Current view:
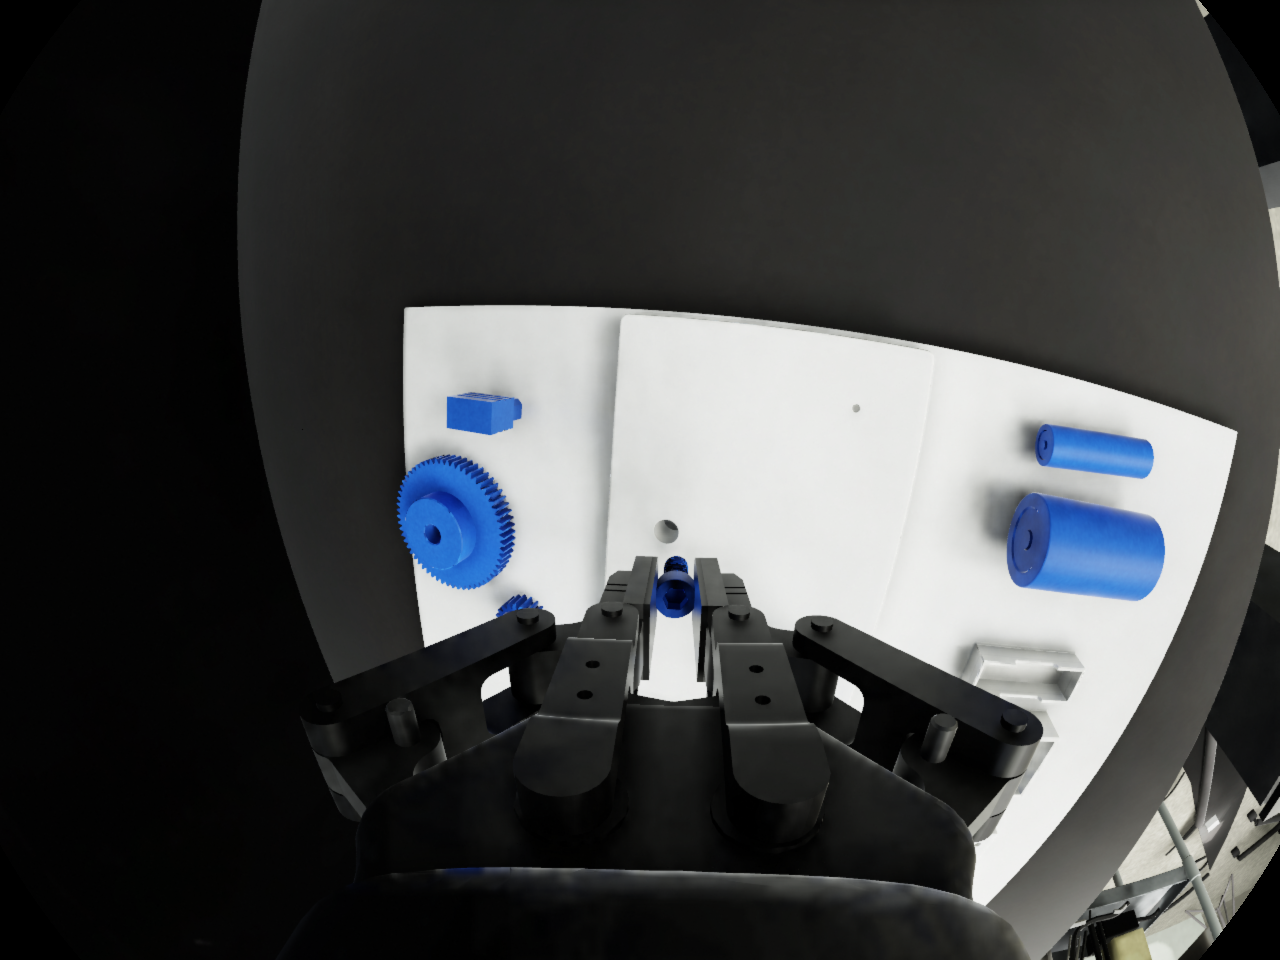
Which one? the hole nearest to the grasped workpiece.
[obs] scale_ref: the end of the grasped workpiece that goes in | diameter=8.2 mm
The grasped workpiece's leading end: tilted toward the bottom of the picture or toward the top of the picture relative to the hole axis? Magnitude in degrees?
5° down
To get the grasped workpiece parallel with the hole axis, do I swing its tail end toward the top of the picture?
No
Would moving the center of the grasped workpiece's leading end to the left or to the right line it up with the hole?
Left
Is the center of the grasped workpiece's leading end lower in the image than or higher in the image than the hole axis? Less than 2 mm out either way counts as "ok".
Lower
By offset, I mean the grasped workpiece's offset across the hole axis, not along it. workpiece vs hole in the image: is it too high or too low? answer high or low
low
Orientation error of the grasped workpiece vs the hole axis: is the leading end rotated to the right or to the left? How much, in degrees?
13° left
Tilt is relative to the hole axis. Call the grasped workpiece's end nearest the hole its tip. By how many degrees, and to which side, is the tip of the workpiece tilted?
13° to the left
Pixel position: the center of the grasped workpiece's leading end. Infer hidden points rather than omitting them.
[676, 566]
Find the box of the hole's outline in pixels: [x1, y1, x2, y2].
[654, 520, 678, 543]
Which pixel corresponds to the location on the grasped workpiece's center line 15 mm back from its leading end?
[675, 582]
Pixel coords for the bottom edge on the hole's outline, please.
[665, 543]
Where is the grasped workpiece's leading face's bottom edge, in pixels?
[675, 577]
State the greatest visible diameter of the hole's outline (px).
25
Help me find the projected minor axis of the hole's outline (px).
22
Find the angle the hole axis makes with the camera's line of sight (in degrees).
25
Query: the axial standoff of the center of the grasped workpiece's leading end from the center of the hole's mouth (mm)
8.5
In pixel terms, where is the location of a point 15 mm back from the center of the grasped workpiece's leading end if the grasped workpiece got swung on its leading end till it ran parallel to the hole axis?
[665, 585]
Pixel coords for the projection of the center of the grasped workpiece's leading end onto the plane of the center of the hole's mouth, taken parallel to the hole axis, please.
[681, 557]
